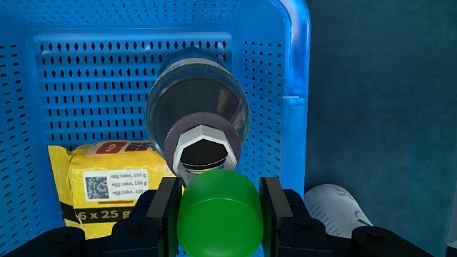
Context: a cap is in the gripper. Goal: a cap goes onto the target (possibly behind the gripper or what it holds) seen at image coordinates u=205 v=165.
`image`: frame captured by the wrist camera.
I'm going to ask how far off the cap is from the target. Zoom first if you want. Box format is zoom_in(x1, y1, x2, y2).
zoom_in(80, 27, 310, 257)
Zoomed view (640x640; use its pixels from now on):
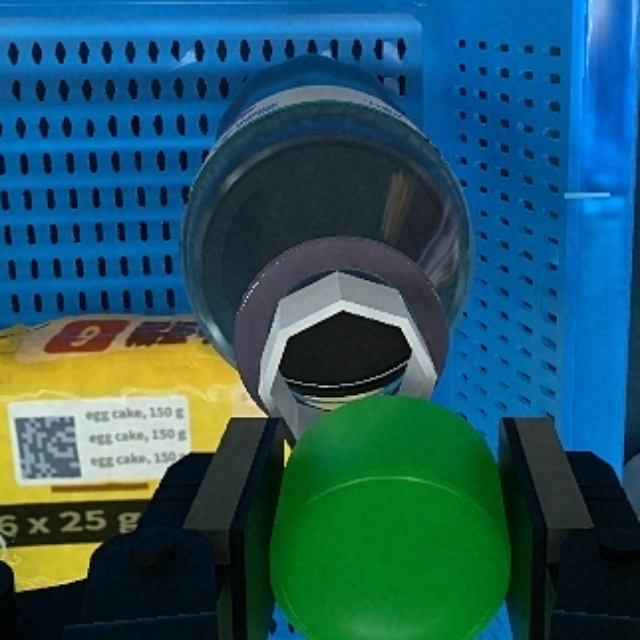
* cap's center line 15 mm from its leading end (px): (390, 556)
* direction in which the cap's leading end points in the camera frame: [-0.01, -0.36, 0.93]
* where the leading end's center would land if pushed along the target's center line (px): (387, 472)

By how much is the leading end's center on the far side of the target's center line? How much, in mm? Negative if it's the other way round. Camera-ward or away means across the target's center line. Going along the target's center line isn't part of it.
14.3

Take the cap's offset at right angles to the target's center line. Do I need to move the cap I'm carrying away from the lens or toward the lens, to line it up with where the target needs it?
I need to move it toward the lens.
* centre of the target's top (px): (348, 385)
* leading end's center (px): (391, 493)

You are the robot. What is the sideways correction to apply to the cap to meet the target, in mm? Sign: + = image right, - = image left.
-3.3 mm

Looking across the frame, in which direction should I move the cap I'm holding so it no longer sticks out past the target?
To the left.

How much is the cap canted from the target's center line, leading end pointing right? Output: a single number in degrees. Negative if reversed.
6

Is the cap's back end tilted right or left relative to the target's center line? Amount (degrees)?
left, 6 degrees
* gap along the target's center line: 6.8 mm

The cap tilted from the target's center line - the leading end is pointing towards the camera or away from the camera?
towards

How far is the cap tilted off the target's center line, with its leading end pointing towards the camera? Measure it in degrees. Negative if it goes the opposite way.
5
